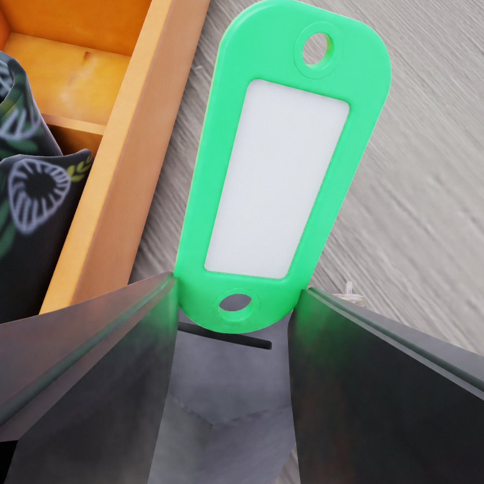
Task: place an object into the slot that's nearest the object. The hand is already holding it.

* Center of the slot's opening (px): (223, 335)
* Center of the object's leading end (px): (226, 329)
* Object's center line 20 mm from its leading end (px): (256, 234)
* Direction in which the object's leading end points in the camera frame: [-0.26, 0.78, 0.56]
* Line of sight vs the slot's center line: 49.6 deg
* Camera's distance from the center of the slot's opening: 9.8 cm
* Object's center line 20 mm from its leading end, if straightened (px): (255, 232)
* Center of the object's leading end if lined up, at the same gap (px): (239, 283)
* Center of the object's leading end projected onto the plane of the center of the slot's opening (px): (210, 385)
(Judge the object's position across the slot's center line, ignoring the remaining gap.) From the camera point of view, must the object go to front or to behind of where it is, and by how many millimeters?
To behind, 15.5 mm
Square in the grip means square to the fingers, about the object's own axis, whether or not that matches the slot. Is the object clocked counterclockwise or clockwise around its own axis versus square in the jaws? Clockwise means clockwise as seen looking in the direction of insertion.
Counterclockwise
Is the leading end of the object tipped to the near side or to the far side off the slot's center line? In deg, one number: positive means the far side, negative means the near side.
1.4
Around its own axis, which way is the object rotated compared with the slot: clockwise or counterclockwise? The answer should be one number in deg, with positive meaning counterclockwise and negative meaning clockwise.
12.3
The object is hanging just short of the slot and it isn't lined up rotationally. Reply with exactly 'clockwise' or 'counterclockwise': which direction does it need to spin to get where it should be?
clockwise
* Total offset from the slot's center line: 15.6 mm
